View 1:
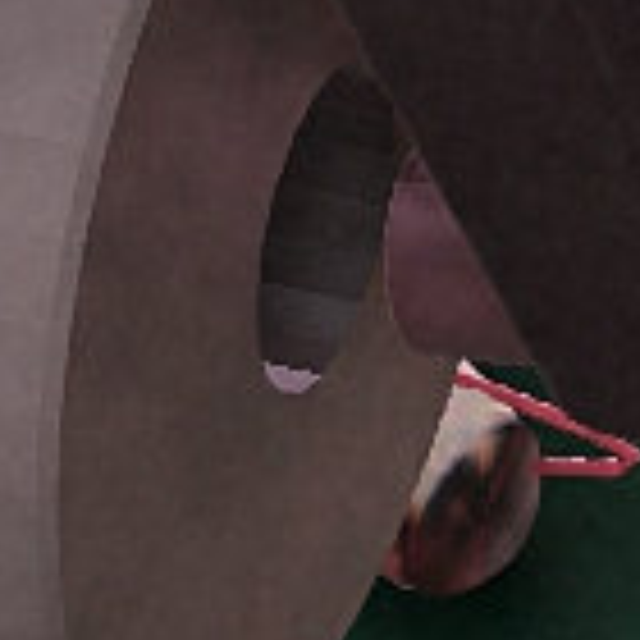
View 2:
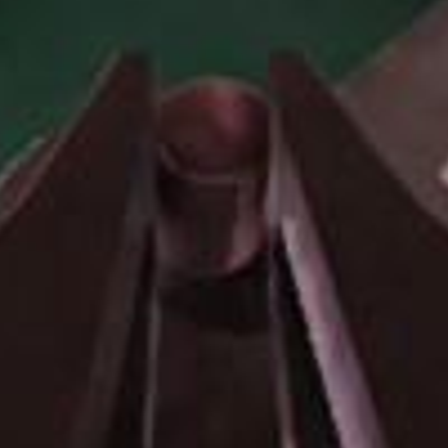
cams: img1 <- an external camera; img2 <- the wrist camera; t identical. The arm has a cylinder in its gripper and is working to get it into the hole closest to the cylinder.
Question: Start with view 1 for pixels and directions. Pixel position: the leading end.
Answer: x=426, y=239
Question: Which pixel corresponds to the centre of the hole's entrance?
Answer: x=329, y=225
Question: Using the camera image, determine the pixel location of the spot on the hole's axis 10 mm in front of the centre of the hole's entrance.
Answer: x=539, y=273
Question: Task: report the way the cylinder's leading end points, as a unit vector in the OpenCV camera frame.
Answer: [-0.98, -0.09, 0.17]
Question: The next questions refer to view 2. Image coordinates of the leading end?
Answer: x=205, y=230
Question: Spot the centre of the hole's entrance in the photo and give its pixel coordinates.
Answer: x=236, y=270
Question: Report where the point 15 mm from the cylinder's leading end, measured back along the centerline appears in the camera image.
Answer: x=214, y=146
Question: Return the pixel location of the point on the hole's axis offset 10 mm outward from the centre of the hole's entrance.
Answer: x=246, y=208
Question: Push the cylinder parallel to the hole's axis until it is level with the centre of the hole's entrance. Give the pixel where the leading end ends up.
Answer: x=202, y=250
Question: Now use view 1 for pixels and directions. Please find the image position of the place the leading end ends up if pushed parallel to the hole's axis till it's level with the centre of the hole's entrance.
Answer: x=359, y=224
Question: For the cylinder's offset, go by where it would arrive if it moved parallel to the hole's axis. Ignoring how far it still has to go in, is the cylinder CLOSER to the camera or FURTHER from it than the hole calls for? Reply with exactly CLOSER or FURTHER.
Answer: FURTHER
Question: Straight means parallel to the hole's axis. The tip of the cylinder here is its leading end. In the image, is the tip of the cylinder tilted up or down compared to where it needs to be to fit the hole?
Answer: down
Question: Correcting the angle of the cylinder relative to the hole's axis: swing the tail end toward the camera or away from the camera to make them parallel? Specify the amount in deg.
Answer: Away, 4.3°
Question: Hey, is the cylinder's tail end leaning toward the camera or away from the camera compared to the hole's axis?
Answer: Toward
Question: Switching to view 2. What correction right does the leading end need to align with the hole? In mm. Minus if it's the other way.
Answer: 3.5
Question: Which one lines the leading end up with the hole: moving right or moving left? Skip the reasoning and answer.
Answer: Right
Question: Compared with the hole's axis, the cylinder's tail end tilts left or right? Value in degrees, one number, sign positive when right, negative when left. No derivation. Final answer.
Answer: -0.5
